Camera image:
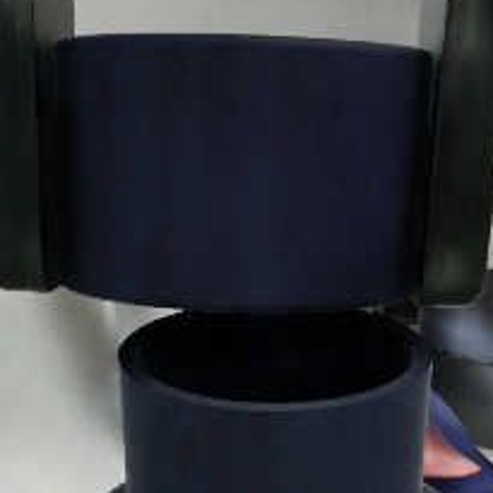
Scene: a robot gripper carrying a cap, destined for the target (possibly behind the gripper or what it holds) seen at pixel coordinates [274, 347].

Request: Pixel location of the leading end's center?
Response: (238, 286)

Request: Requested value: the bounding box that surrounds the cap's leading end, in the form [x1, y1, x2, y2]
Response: [58, 263, 417, 316]

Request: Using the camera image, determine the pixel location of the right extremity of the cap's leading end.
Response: (416, 291)

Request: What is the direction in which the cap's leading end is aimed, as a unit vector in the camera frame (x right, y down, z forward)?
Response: [-0.03, 0.94, 0.34]

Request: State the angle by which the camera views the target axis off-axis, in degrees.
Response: 70.2 degrees

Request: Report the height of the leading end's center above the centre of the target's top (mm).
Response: 5 mm

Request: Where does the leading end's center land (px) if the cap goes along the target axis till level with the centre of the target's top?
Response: (239, 329)

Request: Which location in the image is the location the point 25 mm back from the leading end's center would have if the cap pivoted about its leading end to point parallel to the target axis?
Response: (237, 60)

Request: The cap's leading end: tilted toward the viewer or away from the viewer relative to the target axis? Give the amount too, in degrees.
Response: toward, 8.7 degrees

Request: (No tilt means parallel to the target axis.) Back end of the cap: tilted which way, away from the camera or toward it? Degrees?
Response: Away from the camera, 8.7°

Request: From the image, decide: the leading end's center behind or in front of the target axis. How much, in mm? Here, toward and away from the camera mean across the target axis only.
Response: behind, 6 mm

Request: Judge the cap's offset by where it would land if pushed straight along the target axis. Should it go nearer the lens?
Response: Yes

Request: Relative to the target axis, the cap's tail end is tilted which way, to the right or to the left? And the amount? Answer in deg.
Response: right, 1.8 degrees

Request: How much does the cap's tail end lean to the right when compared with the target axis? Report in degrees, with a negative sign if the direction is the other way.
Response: 1.8
